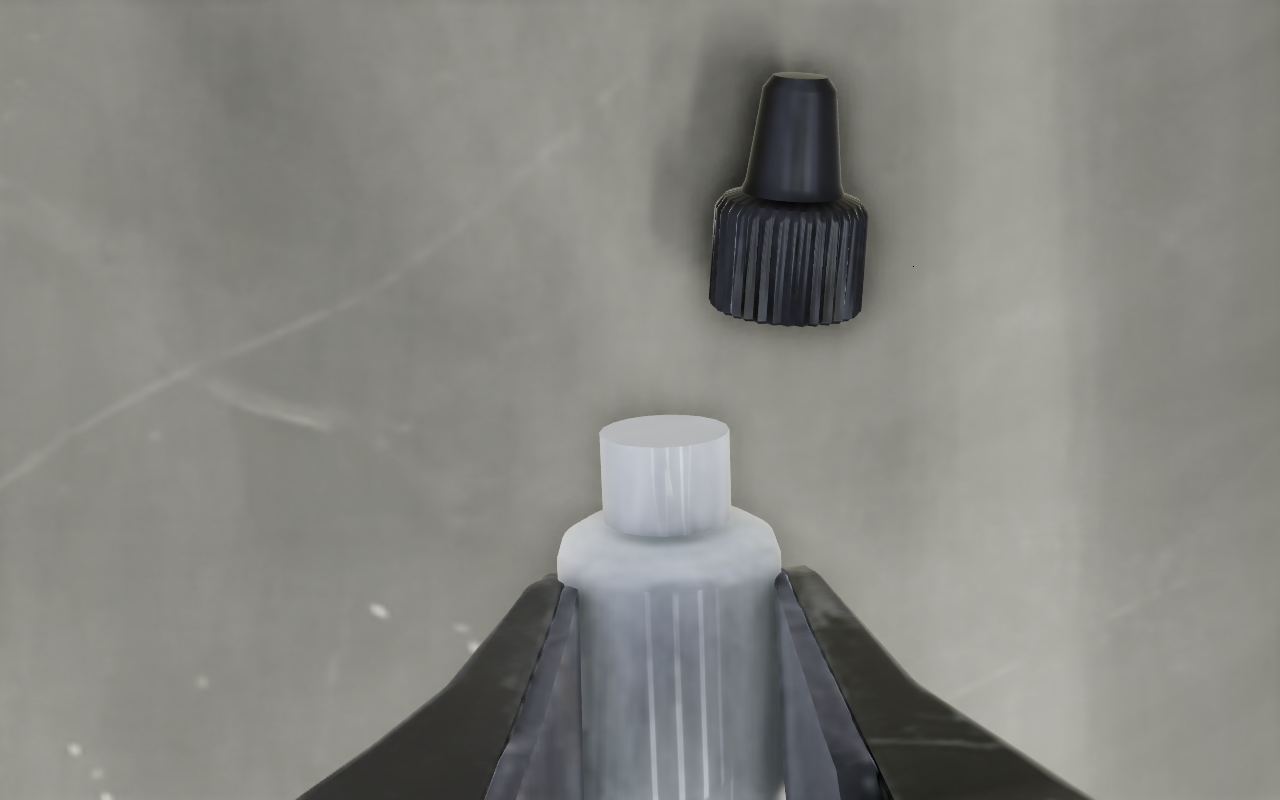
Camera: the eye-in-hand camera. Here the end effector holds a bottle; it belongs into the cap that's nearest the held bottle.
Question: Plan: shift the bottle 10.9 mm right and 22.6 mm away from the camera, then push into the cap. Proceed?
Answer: No. Tilt the bottle's tail end 5° left and 5° away from the camera, pivoting on its leading end. Then make that move, and slide it straight in.

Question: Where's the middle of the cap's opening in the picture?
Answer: (784, 307)

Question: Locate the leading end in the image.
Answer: (664, 430)

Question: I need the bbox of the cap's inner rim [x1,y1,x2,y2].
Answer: [722, 291, 846, 324]

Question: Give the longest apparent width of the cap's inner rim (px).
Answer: 124 px

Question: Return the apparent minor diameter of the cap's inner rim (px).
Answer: 32 px

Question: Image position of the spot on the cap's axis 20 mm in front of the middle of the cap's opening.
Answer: (771, 486)

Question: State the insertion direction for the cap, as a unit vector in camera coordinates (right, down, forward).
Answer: [0.04, -0.95, -0.32]

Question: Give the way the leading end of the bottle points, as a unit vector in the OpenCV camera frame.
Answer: [-0.04, -0.97, -0.23]

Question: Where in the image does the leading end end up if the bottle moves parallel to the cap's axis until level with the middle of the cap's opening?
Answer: (667, 366)

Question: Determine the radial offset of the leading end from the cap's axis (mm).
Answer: 25.1 mm
